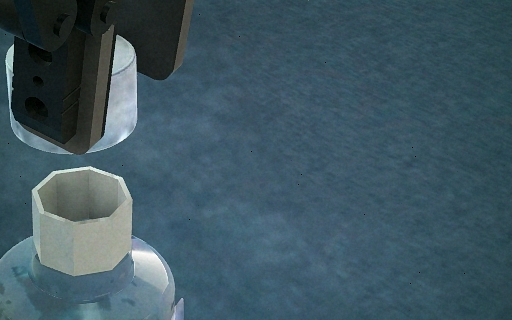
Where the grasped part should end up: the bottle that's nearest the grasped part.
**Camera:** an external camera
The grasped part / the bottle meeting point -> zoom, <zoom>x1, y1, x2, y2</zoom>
<zoom>0, 20, 240, 260</zoom>
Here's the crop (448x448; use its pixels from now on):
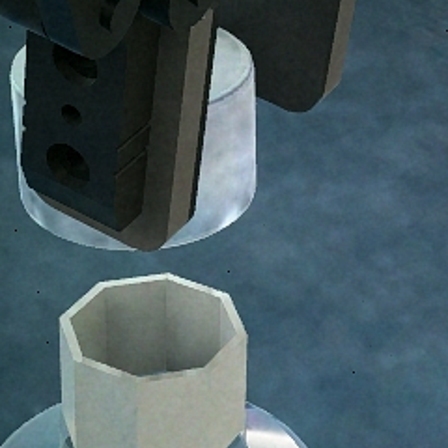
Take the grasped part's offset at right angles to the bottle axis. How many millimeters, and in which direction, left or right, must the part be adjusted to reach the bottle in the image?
2.1 mm, right
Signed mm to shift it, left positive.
-2.1 mm
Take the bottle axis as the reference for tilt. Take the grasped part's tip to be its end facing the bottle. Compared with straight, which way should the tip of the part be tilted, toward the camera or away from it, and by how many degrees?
Away from the camera, 4°
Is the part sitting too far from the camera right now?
Yes
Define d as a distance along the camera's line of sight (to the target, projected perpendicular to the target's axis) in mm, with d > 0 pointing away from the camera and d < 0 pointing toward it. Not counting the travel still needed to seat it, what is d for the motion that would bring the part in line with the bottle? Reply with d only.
-2.6
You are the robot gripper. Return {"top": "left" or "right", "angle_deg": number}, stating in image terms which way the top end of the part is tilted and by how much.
{"top": "left", "angle_deg": 3}
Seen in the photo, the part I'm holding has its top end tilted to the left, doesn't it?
Yes
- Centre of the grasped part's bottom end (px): (139, 194)
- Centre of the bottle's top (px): (154, 324)
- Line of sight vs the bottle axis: 53 degrees
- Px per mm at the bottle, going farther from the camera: 4.1
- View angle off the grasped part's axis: 60 degrees
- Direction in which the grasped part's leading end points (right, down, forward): [-0.04, 0.85, 0.52]
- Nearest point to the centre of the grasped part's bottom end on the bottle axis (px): (154, 204)
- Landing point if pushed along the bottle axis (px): (139, 314)
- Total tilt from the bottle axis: 5 degrees
